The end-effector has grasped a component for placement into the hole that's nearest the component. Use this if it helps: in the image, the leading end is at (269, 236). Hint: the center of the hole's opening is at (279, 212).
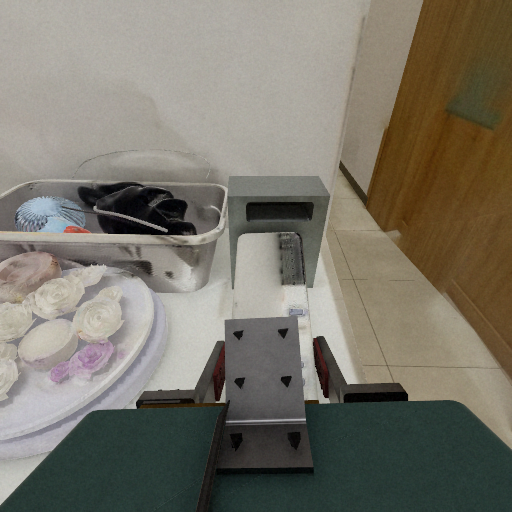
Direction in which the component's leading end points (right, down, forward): [0.01, -0.85, 0.53]
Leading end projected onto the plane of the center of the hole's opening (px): (269, 233)
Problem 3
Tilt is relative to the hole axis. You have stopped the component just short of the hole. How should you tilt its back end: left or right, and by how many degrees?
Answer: Right, 7.2°
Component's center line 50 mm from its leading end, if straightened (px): (275, 275)
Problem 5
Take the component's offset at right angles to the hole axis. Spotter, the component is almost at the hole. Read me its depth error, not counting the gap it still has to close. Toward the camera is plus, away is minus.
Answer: -19.0 mm
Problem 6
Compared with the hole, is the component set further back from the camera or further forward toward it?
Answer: Further back
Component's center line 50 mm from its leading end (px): (270, 290)
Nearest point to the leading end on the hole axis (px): (280, 215)
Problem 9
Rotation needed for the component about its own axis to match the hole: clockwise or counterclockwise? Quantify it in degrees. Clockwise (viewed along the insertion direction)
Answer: Clockwise, 5.9 deg
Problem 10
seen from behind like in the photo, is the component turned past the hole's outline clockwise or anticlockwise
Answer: anticlockwise
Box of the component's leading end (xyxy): [241, 230, 298, 243]
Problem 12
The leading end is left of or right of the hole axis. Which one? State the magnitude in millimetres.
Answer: Left, 12.0 mm
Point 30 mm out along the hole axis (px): (284, 231)
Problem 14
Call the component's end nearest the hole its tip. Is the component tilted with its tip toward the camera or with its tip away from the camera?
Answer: It's tilted 20.1° with its tip toward the camera.
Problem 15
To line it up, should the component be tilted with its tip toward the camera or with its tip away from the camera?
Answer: Tilt it 20.1° with its tip away from the camera.
